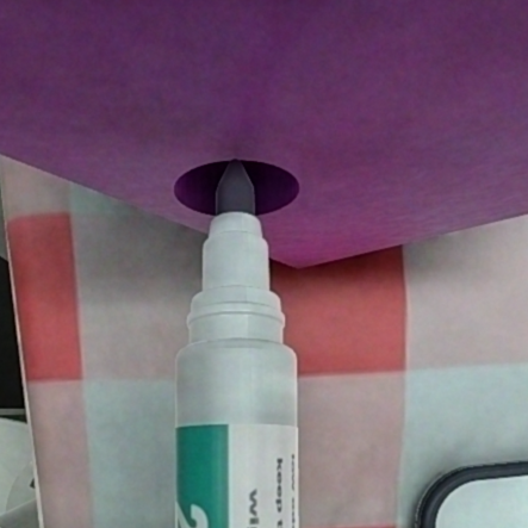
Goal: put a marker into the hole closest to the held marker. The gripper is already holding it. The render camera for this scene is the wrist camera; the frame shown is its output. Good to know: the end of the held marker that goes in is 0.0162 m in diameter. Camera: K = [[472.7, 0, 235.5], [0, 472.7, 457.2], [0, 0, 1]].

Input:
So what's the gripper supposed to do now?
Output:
Swing the marker's rear end 7° away from the viewer, pivoting on its leading end. Shift the marker 12.9 mm away from the viewer. Then slide it straight in.
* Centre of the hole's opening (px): (236, 192)
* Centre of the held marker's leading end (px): (235, 161)
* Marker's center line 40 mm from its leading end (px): (236, 457)
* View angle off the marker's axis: 57°
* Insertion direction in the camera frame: [-0.01, -0.99, -0.11]
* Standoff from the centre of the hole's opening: 1.5 mm
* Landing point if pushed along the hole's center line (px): (235, 149)
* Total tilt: 7°
